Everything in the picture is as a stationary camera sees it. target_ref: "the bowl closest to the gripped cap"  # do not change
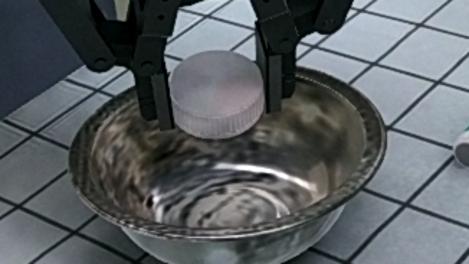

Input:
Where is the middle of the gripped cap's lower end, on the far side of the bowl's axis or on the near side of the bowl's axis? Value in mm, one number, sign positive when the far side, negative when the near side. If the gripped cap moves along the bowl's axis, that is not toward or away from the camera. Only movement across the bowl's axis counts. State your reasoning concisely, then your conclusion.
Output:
Bottom at (216, 105), bowl at (225, 137)
Gap along the axis ≈ 5.5 mm
Pushed straight in, it lands at (217, 116)
Its miss has a component of 22.6 px to the far side
Scale that way ≈ 1.26 px/mm
Offset = 22.6 / 1.26 = 17.9 mm
Answer: 17.9

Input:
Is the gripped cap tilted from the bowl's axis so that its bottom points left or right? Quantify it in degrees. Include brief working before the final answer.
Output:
Bottom at (216, 105)
10 mm back along its center line: (215, 88)
If it were straight, that would be at (214, 85)
The difference has a component of 0.7 px right
At about 2.33 px/mm, that's 0.7 / 2.33 = 0.3 mm
Its top leans asin(0.3 / 10) = 2° that way, so its bottom points left
Answer: left, 2°

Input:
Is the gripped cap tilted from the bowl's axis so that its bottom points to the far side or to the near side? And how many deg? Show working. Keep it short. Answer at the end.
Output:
If it were straight, the gripped cap would be seen about 58° from end-on
It's seen about 45° from end-on
Its top leans 58 - 45 = 13° to the near side, so its bottom points to the far side
Answer: far side, 13°

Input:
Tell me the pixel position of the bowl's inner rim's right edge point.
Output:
(368, 121)

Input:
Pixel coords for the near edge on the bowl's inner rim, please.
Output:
(236, 225)

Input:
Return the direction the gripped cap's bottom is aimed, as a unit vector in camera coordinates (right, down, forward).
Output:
[0.09, 0.68, 0.73]

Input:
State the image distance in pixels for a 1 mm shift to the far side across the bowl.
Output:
1.3

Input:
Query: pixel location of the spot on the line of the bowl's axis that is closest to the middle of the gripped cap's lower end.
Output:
(224, 126)
